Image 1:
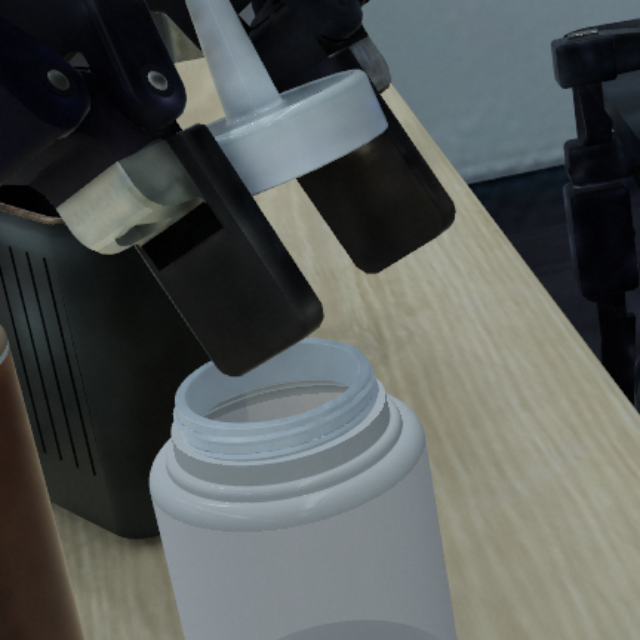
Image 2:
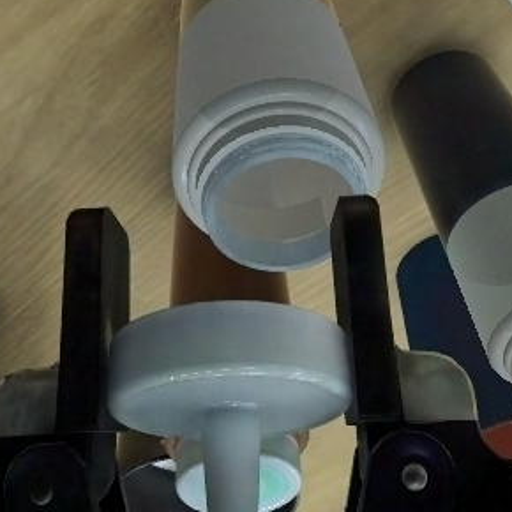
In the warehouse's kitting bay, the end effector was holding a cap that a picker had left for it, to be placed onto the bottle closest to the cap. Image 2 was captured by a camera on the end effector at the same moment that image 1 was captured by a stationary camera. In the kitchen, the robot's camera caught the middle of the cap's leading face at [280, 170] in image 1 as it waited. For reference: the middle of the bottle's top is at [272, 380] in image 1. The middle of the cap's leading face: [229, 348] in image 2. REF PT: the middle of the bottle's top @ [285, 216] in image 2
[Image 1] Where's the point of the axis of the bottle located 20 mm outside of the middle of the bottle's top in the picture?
[251, 273]

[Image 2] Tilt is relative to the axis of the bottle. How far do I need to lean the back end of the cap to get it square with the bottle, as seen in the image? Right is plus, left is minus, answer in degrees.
2°

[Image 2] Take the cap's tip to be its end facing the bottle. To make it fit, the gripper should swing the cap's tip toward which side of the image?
Left

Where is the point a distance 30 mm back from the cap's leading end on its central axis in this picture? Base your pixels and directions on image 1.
[209, 5]

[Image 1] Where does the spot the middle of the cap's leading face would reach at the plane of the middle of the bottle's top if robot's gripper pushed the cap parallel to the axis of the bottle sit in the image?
[313, 347]

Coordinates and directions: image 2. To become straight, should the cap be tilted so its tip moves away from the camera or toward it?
It should be tilted so its tip moves away from the camera.

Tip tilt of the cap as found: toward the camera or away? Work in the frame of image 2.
As found, the tip is tilted 17° toward the camera.

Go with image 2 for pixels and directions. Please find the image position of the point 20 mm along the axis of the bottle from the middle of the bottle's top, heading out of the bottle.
[296, 286]

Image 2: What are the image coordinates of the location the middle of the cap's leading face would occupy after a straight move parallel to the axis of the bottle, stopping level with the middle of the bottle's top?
[223, 219]

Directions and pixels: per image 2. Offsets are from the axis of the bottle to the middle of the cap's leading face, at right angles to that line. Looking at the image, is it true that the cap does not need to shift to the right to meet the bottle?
No

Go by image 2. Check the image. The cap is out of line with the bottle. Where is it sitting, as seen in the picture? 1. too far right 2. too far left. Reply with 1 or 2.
2

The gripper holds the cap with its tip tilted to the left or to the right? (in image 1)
The tip is tilted to the right.

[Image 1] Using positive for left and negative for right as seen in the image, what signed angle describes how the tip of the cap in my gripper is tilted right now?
-13°
